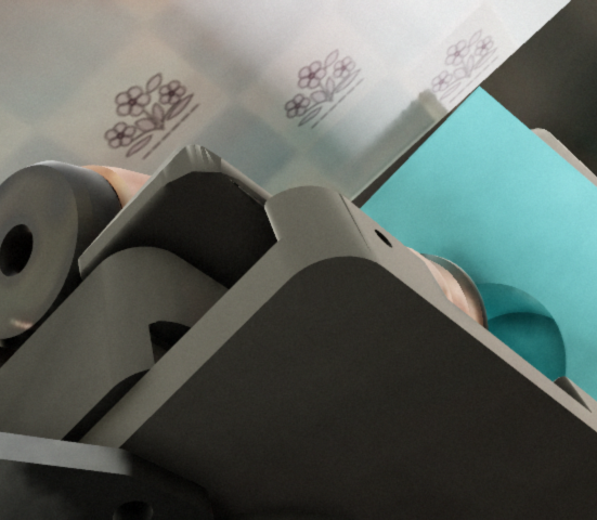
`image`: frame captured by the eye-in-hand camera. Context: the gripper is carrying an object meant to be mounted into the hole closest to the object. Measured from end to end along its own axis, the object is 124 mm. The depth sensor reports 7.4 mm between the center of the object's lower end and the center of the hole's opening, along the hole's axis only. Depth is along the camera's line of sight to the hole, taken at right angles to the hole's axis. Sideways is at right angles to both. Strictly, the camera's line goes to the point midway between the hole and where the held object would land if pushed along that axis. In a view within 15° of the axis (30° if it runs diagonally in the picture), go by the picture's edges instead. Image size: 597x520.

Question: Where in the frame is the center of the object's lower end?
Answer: (414, 339)
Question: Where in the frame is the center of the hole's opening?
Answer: (478, 369)
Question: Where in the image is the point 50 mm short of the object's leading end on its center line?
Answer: (299, 313)
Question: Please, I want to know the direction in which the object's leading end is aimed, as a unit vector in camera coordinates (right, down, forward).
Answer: [0.54, 0.19, 0.82]
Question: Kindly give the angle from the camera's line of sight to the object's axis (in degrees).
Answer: 33°
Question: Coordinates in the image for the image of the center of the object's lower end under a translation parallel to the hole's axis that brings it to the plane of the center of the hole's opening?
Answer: (425, 345)
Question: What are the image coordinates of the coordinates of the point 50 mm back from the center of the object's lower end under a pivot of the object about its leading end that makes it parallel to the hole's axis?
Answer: (328, 290)
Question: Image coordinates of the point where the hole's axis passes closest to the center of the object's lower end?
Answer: (468, 363)
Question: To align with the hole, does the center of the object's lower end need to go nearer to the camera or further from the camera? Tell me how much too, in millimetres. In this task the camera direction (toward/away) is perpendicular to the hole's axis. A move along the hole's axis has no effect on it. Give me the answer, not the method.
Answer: Nearer, 17.5 mm
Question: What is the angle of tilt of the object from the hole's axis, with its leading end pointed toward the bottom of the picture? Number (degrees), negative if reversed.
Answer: -9
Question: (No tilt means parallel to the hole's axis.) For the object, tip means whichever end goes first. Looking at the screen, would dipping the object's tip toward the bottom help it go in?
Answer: Yes
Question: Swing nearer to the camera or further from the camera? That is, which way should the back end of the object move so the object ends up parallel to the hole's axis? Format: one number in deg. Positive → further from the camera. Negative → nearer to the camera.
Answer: -5
